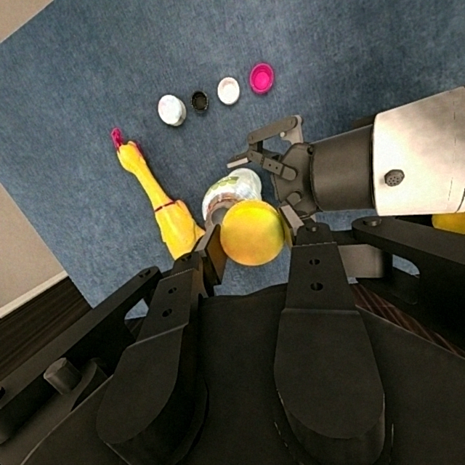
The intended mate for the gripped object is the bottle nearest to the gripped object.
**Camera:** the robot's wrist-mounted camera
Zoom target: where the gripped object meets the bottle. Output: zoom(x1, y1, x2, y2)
zoom(160, 130, 330, 300)
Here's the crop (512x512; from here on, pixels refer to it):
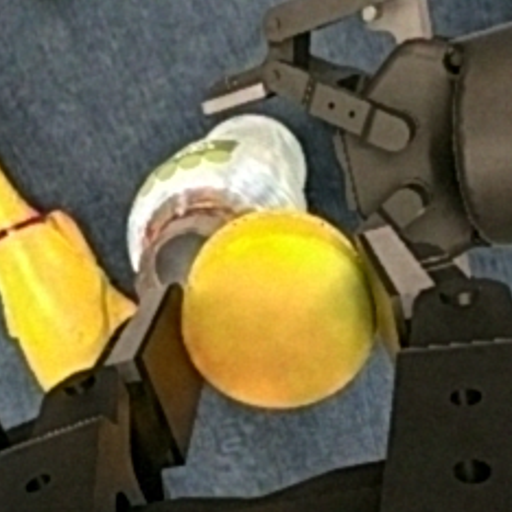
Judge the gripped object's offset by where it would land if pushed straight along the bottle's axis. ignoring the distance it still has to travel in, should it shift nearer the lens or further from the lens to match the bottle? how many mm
further from the lens, 16.1 mm
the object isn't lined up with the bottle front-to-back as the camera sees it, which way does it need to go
back, away from the camera
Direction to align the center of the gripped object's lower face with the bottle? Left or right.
left
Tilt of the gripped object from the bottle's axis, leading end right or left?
left
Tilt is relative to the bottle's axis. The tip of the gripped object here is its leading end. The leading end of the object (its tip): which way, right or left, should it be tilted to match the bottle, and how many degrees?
Right, 4.4°
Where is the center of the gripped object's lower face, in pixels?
[276, 295]
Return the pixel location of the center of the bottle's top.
[193, 285]
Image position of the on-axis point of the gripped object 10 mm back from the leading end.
[277, 313]
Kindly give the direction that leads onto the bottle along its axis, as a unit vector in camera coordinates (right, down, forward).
[0.15, -0.39, 0.91]
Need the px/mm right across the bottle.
3.6
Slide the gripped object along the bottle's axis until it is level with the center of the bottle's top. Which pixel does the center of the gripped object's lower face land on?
[281, 258]
